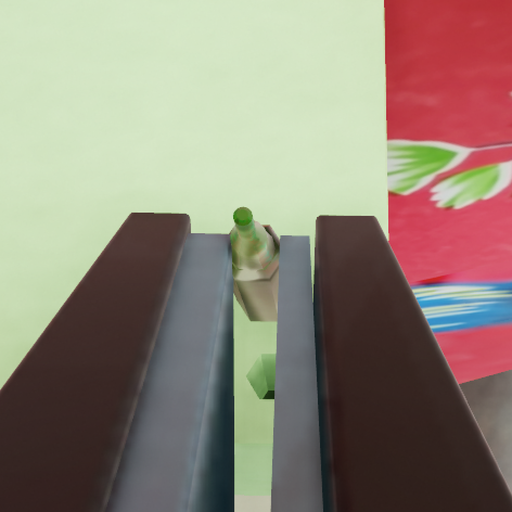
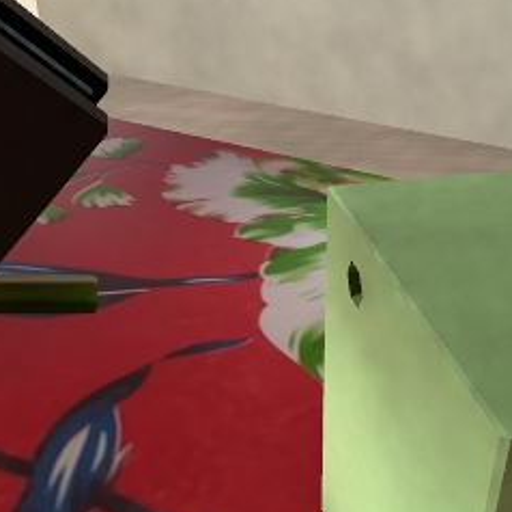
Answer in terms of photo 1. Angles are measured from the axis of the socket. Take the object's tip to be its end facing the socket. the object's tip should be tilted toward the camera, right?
yes
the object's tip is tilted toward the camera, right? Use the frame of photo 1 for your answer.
no
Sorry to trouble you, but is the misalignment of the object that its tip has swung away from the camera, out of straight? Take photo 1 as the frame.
Yes
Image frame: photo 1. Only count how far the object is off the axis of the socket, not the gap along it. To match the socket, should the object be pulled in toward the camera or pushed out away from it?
Pushed out
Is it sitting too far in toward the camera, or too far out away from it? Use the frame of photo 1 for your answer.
Too far in toward the camera
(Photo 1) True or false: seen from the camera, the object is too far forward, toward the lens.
True
